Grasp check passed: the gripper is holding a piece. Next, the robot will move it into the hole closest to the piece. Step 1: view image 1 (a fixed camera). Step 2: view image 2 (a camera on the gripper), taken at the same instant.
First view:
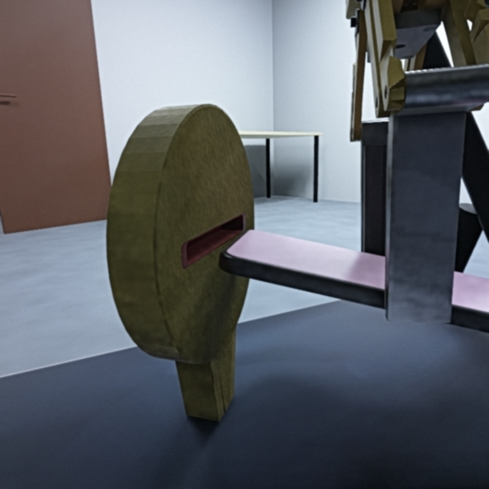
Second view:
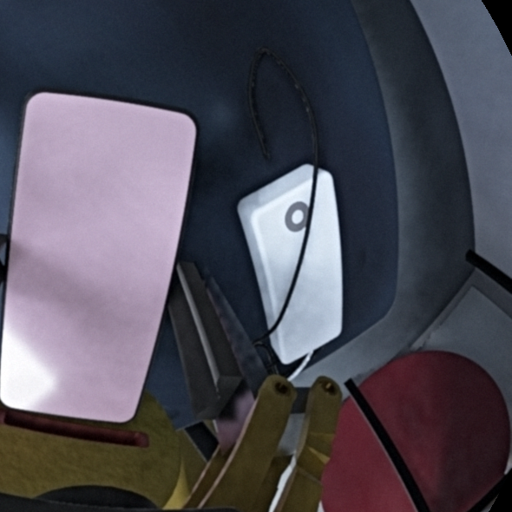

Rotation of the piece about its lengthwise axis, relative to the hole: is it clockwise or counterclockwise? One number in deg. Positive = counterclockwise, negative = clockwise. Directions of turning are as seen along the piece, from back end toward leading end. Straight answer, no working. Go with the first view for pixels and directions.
-3
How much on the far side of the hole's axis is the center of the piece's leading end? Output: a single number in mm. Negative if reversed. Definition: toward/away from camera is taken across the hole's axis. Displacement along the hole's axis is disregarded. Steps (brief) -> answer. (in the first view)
The first view: leading end at (232, 245), hole at (220, 235)
The second view: leading end at (65, 414), hole at (74, 430)
Let g be the gap along the axis, d the offset away from the first view's camera, and s the offset downward in the first view
s ≈ 4.9 mm
In the first view it looks 6.6 mm out along the axis: 0.93 g + 0.36 d - 0.01 s = 6.6
In the second view it looks -8.1 mm across the axis (right is positive): -1.0 d - 0.08 s = -8.1
Solving: g = 4.2 mm, d = 7.7 mm
=> +7.7
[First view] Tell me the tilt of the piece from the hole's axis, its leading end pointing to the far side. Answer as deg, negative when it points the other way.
-9
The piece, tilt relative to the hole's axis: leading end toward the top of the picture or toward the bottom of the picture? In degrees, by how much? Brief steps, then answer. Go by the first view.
Leading end at (232, 245)
50 mm back along its center line: (329, 266)
If it were straight, that would be at (331, 250)
The difference has a component of 16.9 px toward the bottom of the picture
At about 2.05 px/mm, that's 16.9 / 2.05 = 8.2 mm
Its back end leans asin(8.2 / 50) = 9° that way, so its leading end points toward the top of the picture
=> up, 9 degrees
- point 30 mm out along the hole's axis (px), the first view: (278, 237)
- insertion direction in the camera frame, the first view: [-0.95, -0.04, 0.30]
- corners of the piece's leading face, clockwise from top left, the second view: (6, 400), (126, 417), (127, 426), (2, 408)
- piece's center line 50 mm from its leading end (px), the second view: (79, 333)
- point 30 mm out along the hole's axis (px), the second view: (91, 396)
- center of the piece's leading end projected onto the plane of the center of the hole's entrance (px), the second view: (63, 419)
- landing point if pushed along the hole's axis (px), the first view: (225, 245)
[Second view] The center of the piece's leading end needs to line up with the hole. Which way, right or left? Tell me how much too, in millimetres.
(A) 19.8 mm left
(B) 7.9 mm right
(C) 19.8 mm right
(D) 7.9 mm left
B
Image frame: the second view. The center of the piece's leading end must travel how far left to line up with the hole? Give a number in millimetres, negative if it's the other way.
-7.9
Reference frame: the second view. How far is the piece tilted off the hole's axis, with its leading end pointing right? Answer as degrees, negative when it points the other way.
+10
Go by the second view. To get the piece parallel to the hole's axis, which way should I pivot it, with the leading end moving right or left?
left
